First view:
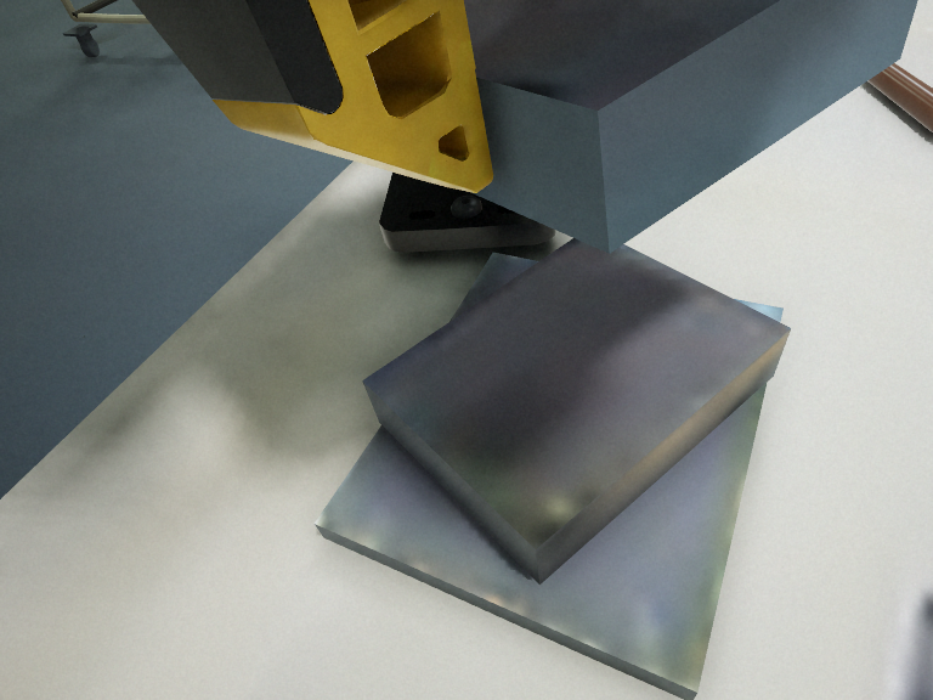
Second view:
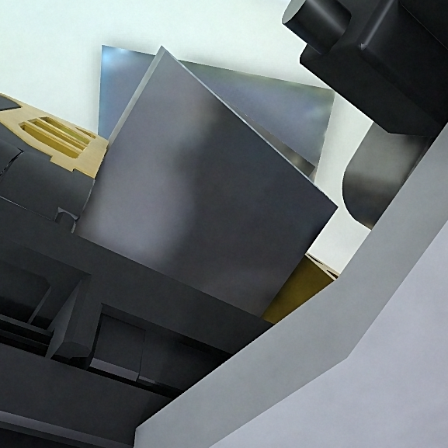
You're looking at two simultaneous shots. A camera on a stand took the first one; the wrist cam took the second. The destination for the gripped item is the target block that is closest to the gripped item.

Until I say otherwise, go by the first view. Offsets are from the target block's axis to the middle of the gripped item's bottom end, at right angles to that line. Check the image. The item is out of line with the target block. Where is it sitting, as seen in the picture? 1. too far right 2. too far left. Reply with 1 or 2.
1

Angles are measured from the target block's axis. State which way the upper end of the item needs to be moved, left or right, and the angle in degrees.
Right, 5.7 degrees

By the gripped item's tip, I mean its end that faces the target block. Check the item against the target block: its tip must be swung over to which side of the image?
Left

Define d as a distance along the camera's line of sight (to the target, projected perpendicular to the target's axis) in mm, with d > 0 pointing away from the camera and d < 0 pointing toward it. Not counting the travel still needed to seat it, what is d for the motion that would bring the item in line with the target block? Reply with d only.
-8

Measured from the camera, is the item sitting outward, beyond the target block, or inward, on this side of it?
Outward

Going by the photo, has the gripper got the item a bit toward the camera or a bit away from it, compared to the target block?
A bit away from the camera, 8 mm.

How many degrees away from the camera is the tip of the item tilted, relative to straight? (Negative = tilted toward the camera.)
3.2°

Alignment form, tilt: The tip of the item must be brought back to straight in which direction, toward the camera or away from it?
The tip must be brought back 3.2° toward the camera.

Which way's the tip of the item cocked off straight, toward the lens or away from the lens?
Away
